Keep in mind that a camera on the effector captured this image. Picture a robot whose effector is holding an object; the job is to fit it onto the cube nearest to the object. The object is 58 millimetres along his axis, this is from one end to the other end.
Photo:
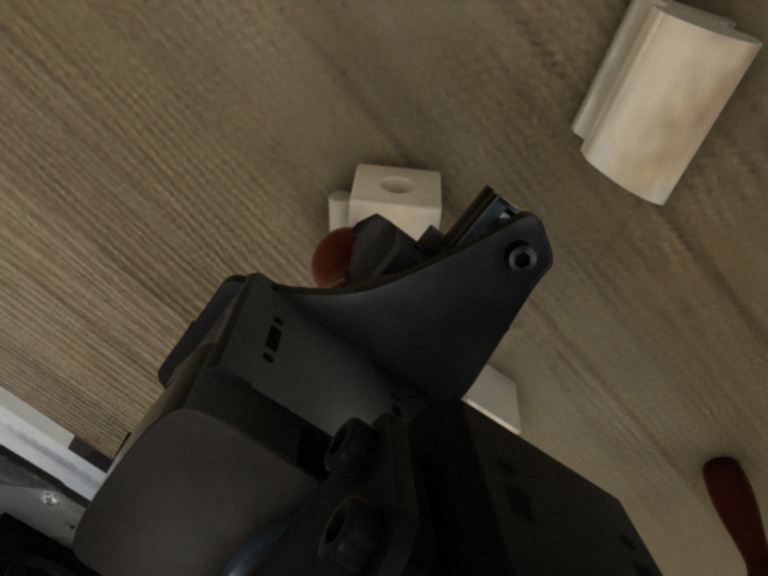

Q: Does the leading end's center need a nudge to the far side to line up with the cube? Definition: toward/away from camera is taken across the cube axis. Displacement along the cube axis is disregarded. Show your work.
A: Leading end at (348, 258), cube at (391, 242)
Gap along the axis ≈ 10.1 mm
Pushed straight on, it lands at (351, 241)
Its miss has a component of 5.7 px to the far side
Scale that way ≈ 2.48 px/mm
Offset = 5.7 / 2.48 = 2.3 mm
Final answer: No

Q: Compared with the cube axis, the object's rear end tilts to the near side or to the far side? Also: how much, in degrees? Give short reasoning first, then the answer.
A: Leading end at (348, 258)
10 mm back along its center line: (350, 270)
If it were straight, that would be at (344, 276)
The difference has a component of 6.1 px to the near side
At about 2.58 px/mm, that's 6.1 / 2.58 = 2.4 mm
Its rear end leans asin(2.4 / 10) = 14° that way, so its leading end points to the far side
Final answer: Near side, 14 degrees

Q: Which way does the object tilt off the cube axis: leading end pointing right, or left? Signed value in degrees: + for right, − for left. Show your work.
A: Leading end at (348, 258)
10 mm back along its center line: (350, 270)
If it were straight, that would be at (344, 276)
The difference has a component of 5.5 px right
At about 3.19 px/mm, that's 5.5 / 3.19 = 1.7 mm
Its rear end leans asin(1.7 / 10) = 10° that way, so its leading end points left
Final answer: -10
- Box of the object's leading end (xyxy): [313, 225, 382, 290]
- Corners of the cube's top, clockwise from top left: (349, 200), (440, 210), (430, 281), (345, 272)
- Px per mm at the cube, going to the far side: 2.5
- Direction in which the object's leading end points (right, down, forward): [-0.13, -0.41, 0.90]
